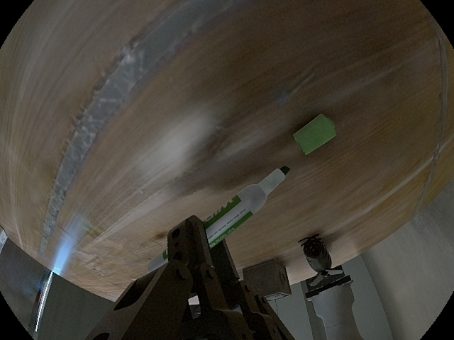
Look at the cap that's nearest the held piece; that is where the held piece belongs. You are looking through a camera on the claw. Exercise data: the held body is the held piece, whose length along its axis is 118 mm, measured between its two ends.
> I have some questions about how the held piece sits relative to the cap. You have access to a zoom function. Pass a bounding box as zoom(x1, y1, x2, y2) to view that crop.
zoom(250, 120, 350, 220)
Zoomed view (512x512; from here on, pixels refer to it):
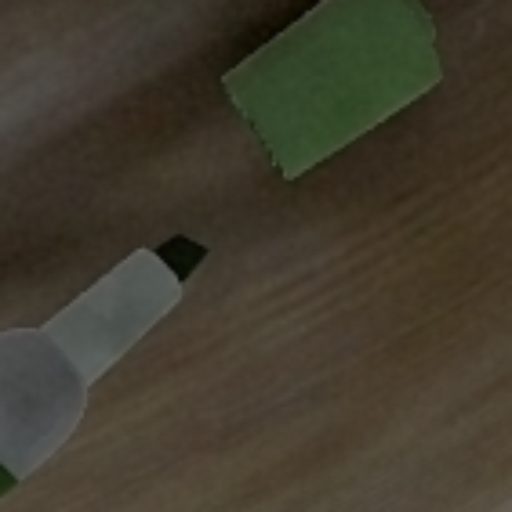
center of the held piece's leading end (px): [204, 241]
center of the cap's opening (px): [254, 129]
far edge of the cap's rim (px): [253, 132]
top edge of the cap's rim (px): [224, 86]
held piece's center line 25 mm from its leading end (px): [53, 374]
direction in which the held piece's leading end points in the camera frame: [0.77, -0.64, 0.00]
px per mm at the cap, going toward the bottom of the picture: 7.9

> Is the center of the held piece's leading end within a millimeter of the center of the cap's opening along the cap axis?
no
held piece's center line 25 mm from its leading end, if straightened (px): [42, 346]
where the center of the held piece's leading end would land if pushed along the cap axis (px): [291, 182]

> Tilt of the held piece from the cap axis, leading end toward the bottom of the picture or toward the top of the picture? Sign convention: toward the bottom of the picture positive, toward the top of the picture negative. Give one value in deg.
-8

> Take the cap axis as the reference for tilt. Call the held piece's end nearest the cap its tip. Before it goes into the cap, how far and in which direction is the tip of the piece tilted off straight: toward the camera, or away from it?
20° away from the camera
